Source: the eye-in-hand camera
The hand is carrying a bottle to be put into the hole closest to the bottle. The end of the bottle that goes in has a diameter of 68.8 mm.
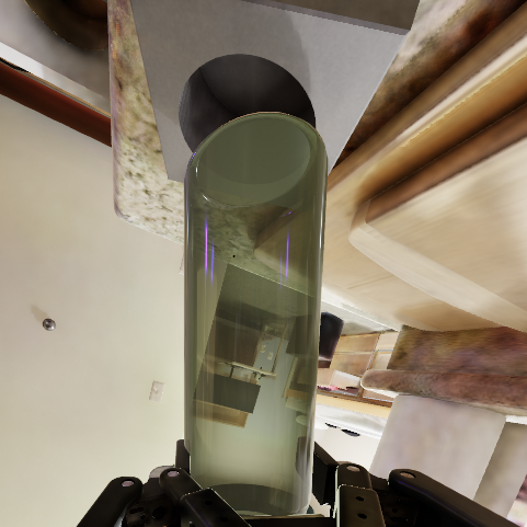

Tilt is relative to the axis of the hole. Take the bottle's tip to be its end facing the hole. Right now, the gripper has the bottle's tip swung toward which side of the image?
Left
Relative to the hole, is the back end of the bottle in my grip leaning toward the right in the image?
Yes
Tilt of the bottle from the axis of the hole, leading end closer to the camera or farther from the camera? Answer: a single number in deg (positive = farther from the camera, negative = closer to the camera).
3
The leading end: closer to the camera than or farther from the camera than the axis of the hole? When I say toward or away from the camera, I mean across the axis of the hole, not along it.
closer
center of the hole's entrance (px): (244, 134)
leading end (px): (252, 169)
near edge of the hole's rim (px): (261, 57)
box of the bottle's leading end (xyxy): [190, 107, 320, 209]
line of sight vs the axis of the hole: 53°
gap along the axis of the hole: 19.2 mm
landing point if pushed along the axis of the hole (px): (263, 126)
